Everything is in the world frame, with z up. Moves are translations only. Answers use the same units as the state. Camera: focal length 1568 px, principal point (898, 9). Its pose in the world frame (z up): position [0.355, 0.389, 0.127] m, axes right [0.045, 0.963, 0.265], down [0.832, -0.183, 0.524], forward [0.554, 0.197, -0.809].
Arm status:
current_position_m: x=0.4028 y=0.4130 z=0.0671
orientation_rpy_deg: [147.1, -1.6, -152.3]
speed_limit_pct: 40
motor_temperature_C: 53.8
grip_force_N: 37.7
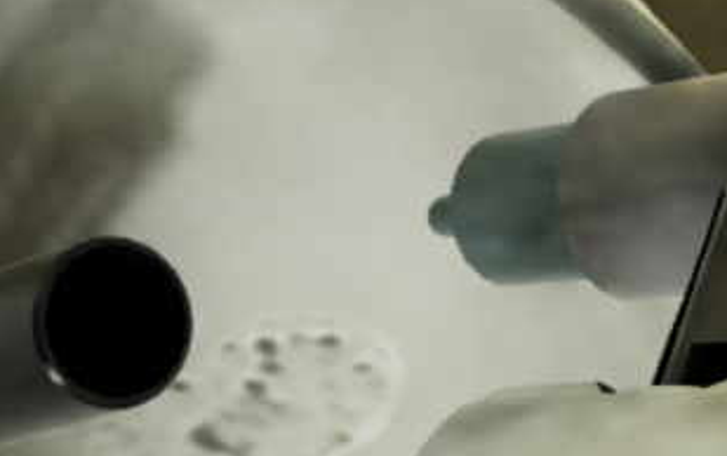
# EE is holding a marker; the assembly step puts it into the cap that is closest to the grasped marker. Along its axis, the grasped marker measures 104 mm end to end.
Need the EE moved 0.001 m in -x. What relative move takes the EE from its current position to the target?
x=-0.0010 y=0.0000 z=0.0000
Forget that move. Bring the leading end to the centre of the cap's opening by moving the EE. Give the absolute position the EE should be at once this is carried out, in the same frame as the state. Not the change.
x=0.4144 y=0.3891 z=0.0568
